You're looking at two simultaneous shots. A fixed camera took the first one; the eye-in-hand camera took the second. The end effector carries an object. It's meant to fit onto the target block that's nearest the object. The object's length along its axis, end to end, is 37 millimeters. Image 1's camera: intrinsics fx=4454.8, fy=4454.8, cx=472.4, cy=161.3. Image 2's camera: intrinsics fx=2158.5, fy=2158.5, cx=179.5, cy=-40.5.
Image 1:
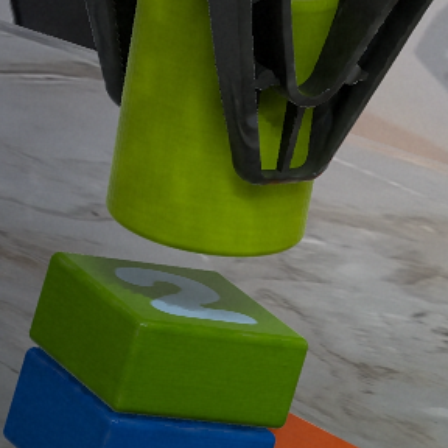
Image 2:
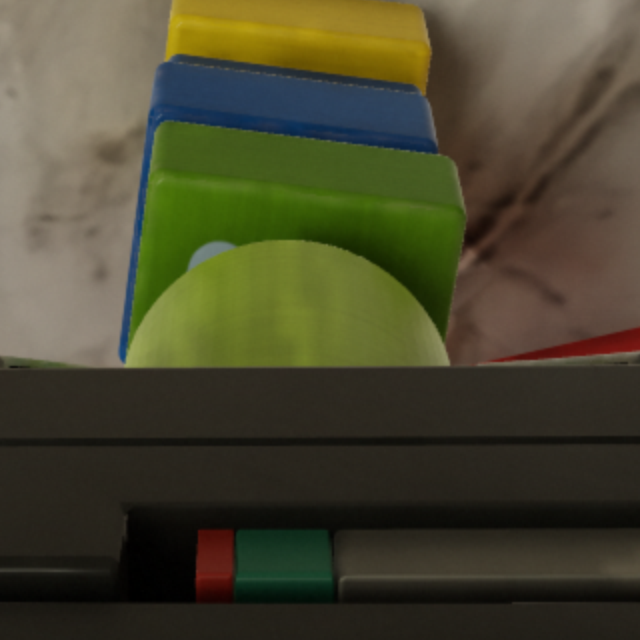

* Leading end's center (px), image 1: (204, 223)
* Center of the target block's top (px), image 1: (181, 294)
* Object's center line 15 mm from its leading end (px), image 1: (220, 123)
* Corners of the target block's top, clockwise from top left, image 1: (48, 248), (218, 269), (314, 341), (141, 321)
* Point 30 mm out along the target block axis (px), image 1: (240, 96)
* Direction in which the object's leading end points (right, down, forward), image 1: [-0.17, 0.94, 0.30]
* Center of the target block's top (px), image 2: (287, 335)
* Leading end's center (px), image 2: (286, 396)
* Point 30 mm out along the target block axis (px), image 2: (290, 514)
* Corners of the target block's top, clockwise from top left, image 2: (147, 171), (466, 208), (421, 493), (116, 458)
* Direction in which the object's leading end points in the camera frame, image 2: [0.04, -0.15, 0.99]
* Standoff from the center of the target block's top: 11 mm
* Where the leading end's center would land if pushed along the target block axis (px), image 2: (286, 338)
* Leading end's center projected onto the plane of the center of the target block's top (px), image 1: (182, 294)
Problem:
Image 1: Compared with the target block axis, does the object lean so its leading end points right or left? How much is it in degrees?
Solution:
Right, 7°
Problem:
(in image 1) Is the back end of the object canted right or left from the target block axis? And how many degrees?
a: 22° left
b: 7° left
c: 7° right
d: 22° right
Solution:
b
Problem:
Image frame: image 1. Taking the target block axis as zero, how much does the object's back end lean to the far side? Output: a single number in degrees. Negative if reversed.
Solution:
-5
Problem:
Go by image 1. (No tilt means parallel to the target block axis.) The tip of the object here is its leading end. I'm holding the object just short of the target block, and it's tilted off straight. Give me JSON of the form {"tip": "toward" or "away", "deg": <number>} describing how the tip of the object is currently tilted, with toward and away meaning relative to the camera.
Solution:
{"tip": "away", "deg": 5}
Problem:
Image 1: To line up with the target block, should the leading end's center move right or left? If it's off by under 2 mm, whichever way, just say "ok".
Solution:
ok
